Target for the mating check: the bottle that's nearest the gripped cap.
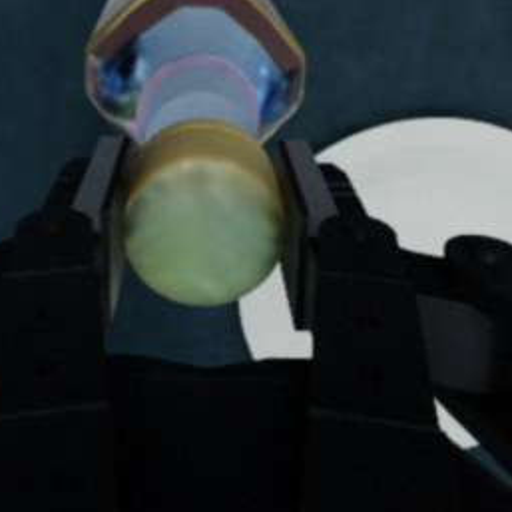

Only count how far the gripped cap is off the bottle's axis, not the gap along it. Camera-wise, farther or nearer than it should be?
Farther

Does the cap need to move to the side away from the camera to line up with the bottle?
No
